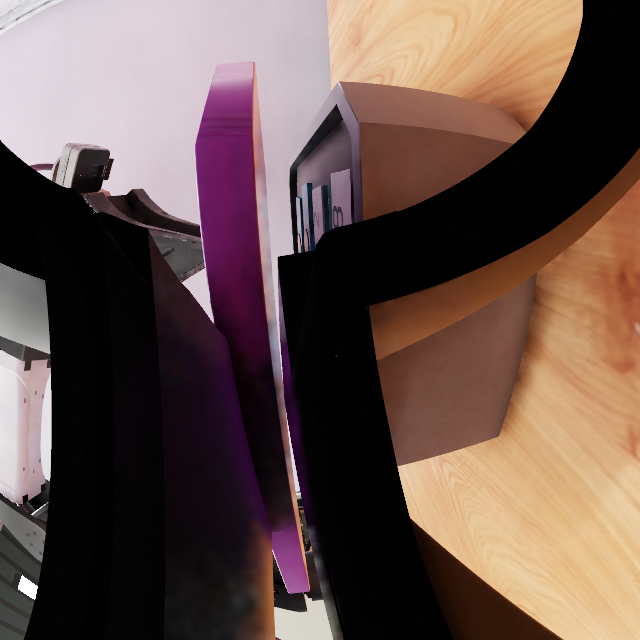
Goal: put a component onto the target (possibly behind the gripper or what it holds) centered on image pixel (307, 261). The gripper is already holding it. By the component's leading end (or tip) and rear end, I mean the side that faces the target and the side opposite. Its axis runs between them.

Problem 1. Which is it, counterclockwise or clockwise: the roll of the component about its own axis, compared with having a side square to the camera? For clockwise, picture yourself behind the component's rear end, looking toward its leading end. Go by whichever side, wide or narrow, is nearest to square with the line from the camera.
Clockwise
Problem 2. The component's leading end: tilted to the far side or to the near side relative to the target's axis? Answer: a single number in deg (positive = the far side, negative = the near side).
-1
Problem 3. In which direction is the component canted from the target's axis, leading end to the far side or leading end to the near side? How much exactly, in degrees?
Near side, 1 deg
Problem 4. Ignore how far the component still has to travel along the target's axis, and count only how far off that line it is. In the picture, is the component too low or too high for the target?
It's too low in the picture.
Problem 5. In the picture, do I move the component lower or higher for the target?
Move it higher in the picture.
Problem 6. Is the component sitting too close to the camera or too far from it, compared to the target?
Too close
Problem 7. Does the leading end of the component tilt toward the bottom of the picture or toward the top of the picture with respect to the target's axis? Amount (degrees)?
Down, 1 deg
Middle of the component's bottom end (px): [273, 299]
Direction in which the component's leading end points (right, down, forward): [0.99, -0.09, 0.13]
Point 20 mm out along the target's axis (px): [270, 264]
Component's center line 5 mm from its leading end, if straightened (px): [262, 300]
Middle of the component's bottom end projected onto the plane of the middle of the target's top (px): [319, 294]
